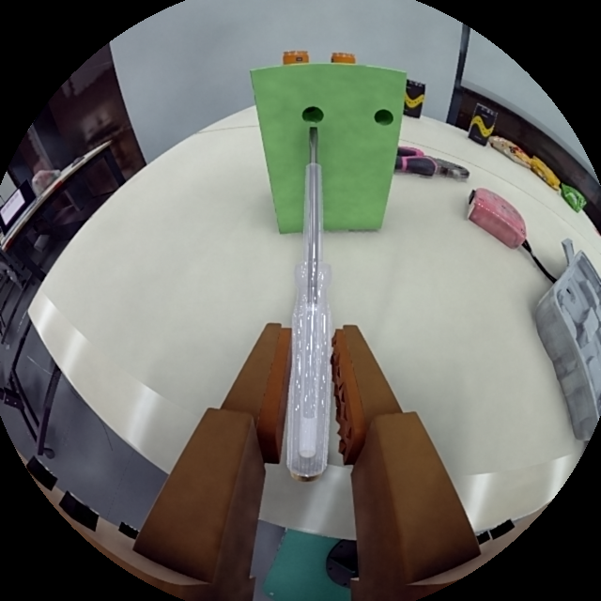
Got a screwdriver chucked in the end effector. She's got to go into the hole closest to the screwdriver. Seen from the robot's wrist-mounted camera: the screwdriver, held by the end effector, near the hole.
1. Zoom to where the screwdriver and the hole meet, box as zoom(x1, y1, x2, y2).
zoom(260, 80, 360, 180)
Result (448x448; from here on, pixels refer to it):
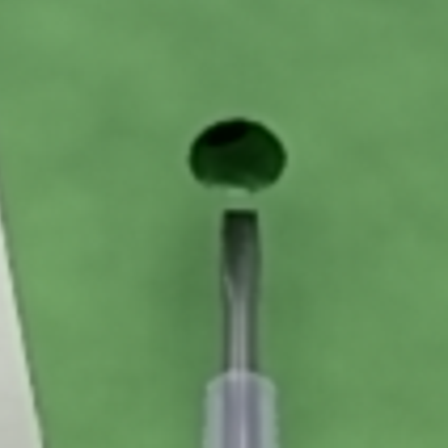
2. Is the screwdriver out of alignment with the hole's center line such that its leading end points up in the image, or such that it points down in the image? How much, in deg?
up, 27.4°
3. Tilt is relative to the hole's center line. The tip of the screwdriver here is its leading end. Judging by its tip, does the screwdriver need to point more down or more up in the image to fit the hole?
down
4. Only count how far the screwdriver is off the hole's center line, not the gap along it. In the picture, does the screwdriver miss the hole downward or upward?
It misses downward in the picture.
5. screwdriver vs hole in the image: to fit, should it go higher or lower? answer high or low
high
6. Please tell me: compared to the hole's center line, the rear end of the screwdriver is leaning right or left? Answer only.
left
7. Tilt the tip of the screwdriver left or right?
Left
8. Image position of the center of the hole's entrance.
(237, 158)
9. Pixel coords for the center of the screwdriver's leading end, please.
(240, 210)
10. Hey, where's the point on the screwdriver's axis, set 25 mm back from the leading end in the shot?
(241, 408)
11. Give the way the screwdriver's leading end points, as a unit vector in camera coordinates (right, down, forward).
[0.02, -1.00, 0.07]
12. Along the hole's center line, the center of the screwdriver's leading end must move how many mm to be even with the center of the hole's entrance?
Unclear when looking along the axis: roughly 0 to 7 mm. A look from the side would settle it.
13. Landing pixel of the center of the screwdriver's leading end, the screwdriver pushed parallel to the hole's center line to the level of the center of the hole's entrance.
(238, 207)
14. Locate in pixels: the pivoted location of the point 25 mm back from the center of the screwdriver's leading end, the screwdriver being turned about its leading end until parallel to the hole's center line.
(271, 289)
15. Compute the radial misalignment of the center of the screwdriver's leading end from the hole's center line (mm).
5.0 mm
